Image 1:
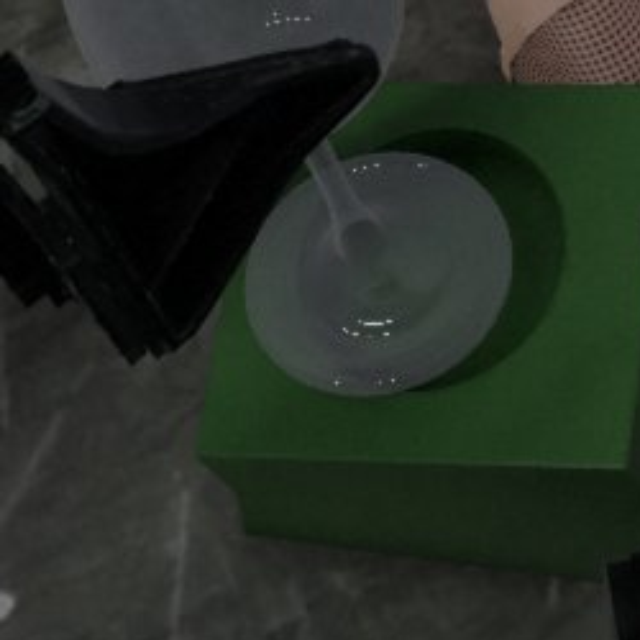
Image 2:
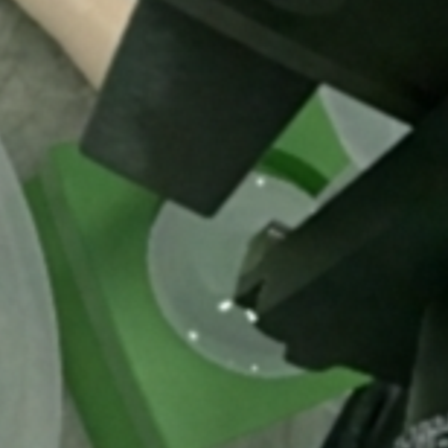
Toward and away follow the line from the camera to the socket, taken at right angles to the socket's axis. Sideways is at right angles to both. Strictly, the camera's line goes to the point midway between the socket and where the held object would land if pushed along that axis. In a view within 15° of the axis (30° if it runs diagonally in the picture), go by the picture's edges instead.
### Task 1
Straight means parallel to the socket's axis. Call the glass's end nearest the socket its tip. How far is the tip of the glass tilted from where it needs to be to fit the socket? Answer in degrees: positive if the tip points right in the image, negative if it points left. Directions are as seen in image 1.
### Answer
-9°
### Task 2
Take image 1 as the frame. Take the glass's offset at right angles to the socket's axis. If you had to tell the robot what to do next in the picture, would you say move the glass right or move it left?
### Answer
I'd say move it right.
